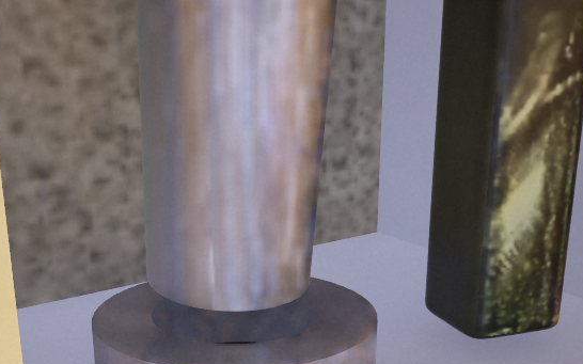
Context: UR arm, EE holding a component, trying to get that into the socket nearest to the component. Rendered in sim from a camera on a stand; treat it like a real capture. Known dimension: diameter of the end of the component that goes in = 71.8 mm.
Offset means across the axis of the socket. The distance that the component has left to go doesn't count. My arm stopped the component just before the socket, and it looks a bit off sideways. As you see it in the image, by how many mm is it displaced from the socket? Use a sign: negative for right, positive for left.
+3 mm
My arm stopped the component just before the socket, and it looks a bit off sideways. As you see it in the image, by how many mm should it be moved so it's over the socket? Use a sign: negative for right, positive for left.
-3 mm
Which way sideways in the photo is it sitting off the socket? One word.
left
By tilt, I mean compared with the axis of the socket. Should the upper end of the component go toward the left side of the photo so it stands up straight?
Yes
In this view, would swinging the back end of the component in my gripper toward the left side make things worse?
No
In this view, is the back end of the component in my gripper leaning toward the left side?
No
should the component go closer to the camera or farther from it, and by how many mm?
closer to the camera, 2 mm
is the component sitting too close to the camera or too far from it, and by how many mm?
too far from the camera, 2 mm
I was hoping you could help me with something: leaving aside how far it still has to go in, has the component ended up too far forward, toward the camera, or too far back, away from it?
back
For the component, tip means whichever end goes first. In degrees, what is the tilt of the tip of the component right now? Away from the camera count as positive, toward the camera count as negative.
+4.3°
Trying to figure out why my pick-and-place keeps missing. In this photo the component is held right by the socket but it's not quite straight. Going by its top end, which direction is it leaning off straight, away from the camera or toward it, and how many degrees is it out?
Toward the camera, 4.3°
